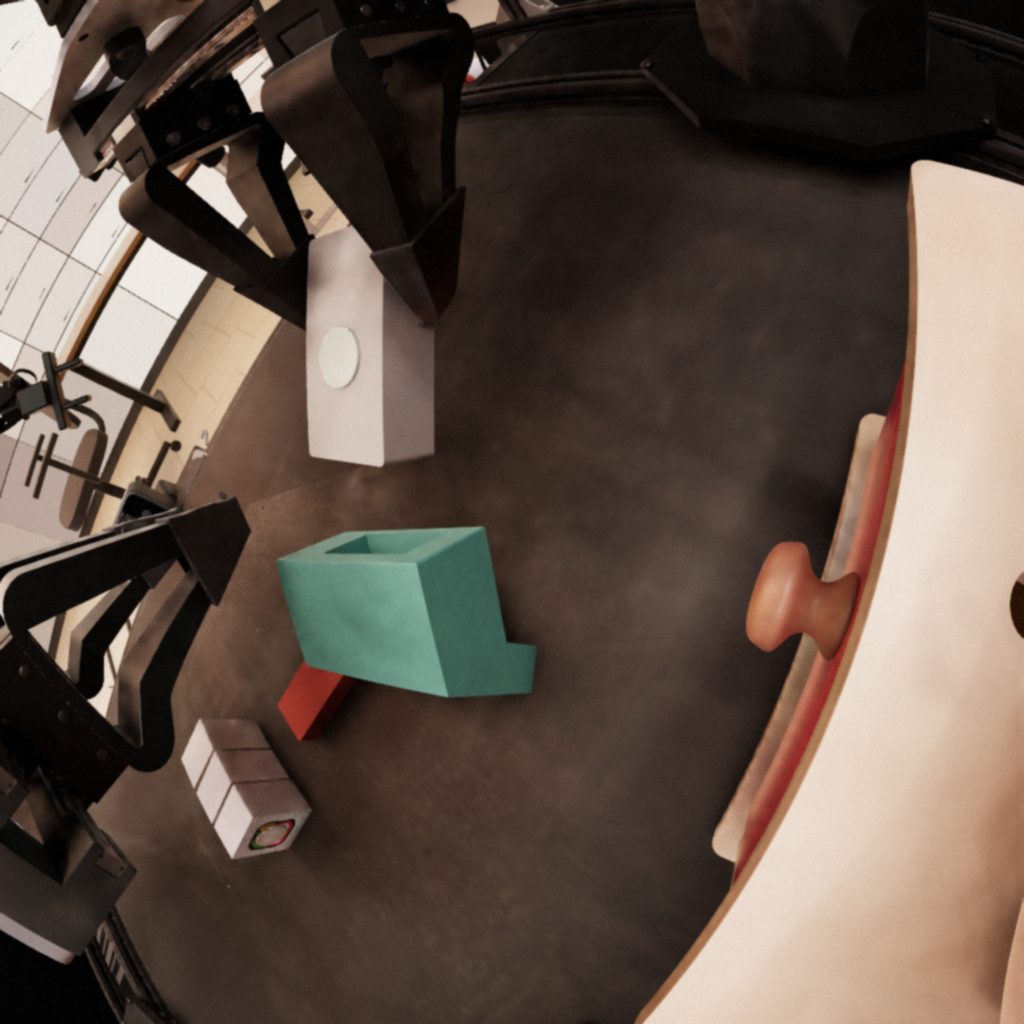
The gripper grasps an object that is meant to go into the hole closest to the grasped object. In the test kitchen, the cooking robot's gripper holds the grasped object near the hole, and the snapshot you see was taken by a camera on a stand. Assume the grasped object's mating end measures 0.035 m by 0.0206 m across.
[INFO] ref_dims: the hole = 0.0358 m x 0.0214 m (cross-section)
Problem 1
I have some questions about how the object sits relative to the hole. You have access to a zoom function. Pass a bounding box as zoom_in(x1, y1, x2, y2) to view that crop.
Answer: zoom_in(160, 210, 600, 650)
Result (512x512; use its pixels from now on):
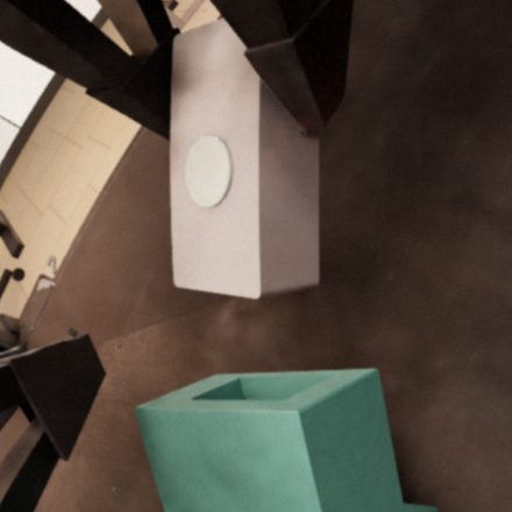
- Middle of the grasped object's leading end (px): (243, 287)
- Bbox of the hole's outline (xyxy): [188, 374, 335, 400]
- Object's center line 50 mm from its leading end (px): (242, 94)
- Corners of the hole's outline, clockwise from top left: (188, 399), (240, 377), (335, 374), (284, 400)
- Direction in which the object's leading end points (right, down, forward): [-0.02, 0.96, 0.27]
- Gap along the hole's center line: 27.2 mm
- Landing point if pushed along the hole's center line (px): (264, 387)
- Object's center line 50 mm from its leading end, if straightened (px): (213, 101)
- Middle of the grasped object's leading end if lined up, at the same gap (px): (238, 287)
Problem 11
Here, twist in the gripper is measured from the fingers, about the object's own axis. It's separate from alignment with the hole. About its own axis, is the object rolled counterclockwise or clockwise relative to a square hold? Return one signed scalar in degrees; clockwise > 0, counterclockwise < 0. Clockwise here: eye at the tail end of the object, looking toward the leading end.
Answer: 7
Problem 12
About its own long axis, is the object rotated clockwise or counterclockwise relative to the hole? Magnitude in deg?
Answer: Clockwise, 5°
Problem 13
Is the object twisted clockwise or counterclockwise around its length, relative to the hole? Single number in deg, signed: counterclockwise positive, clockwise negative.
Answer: -5
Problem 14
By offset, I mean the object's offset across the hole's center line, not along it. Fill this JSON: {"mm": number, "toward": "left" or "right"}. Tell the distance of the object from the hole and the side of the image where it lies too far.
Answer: {"mm": 1.4, "toward": "right"}
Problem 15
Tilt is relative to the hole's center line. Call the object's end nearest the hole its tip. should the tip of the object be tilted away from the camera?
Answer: no
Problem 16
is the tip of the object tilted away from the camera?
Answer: yes
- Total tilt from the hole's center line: 11°
